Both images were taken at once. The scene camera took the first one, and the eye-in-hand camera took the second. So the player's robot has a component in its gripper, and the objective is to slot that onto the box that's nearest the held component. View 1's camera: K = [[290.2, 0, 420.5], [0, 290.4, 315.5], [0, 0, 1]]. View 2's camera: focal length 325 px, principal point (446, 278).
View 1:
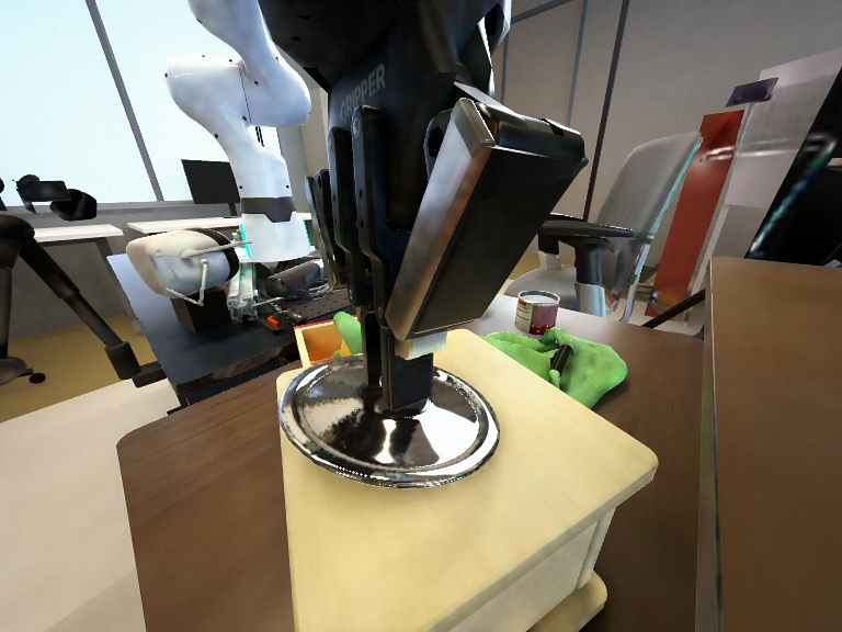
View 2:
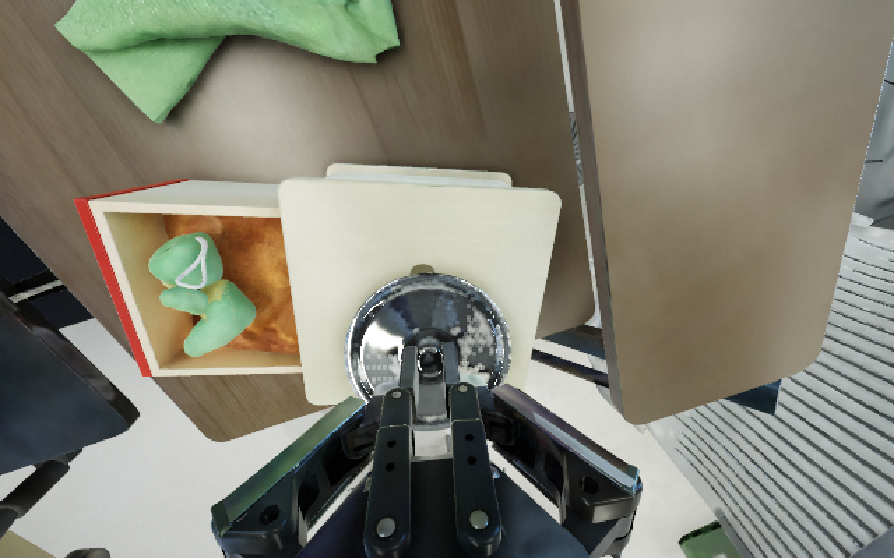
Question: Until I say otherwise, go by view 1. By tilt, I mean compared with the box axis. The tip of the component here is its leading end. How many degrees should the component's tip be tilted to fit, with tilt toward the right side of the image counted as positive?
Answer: 12°

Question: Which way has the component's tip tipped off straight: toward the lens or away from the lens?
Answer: Toward the lens, by 8°.

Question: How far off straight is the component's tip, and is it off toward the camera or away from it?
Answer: 8°, toward the camera

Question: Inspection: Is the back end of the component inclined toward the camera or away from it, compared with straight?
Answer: The back end is inclined 8° away from the camera.

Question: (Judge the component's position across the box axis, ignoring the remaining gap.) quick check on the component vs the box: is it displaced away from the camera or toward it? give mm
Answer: toward the camera, 12.7 mm

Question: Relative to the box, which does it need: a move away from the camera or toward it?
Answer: away

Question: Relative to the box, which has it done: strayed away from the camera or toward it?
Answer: toward

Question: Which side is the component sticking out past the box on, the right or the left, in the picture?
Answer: left
